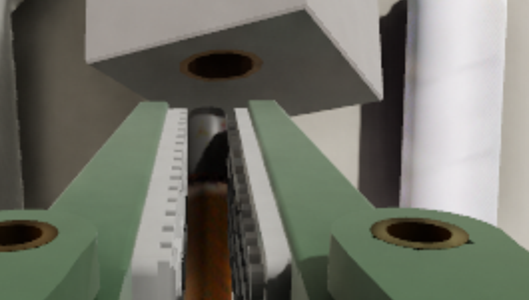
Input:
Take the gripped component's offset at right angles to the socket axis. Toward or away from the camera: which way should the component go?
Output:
Toward the camera

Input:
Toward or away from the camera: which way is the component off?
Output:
Away from the camera

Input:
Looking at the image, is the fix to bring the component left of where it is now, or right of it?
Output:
The fix is to bring it right.

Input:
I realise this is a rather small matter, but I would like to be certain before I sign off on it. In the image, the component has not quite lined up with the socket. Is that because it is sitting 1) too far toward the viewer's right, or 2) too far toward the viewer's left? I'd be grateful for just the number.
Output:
2

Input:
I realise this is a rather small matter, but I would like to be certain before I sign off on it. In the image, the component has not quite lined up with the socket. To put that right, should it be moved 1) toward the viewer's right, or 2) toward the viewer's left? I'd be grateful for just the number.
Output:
1
